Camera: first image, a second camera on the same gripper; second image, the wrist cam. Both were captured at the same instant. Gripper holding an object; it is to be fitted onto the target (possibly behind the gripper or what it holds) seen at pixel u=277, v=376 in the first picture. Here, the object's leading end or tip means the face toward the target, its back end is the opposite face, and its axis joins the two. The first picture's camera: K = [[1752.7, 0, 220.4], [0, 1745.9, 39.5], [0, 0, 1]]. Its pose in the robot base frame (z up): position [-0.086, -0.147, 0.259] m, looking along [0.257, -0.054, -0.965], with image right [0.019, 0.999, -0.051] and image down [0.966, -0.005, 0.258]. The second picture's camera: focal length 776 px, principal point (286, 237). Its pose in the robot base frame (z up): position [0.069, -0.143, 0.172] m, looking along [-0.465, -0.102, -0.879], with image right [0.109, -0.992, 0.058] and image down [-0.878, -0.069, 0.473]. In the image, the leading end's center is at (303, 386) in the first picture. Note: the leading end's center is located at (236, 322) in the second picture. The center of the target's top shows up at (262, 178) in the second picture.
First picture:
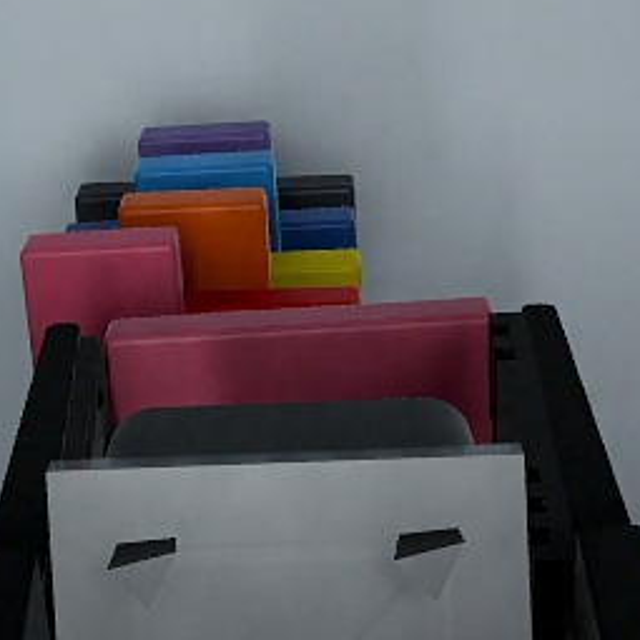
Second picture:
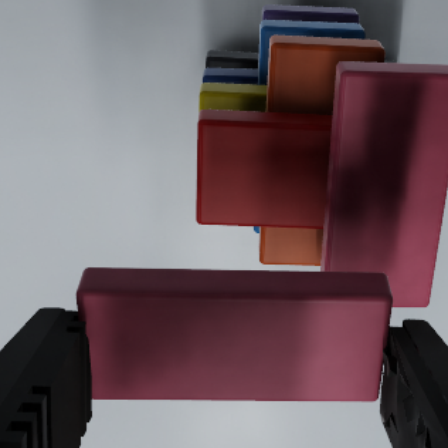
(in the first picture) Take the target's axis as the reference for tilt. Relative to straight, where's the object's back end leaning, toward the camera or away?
It's leaning toward the camera.
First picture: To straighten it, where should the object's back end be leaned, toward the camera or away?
It should be leaned away from the camera.
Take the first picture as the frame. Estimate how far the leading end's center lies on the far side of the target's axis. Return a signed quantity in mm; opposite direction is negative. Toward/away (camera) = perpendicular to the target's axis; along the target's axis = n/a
-11.8
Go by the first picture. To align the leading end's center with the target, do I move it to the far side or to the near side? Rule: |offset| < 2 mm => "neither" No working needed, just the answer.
Far side
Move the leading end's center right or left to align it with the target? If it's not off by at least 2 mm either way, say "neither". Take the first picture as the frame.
Left
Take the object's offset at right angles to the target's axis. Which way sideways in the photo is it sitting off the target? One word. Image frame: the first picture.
right
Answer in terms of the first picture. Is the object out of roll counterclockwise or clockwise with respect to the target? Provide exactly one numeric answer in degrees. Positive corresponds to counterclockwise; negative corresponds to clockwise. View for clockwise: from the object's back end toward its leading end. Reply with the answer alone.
2
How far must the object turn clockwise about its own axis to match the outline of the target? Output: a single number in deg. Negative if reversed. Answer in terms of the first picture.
2
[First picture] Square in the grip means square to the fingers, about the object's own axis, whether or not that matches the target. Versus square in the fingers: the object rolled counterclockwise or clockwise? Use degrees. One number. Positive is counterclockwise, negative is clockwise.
1
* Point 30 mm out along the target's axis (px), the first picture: (272, 492)
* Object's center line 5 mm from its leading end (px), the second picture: (235, 343)
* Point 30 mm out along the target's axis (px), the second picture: (269, 266)
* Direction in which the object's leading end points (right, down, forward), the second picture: [-0.04, -0.53, 0.85]
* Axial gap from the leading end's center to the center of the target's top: 26.8 mm
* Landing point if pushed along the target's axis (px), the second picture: (236, 236)
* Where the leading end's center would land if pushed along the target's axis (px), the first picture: (304, 293)
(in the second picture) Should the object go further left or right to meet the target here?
right
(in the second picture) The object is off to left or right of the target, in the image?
Left
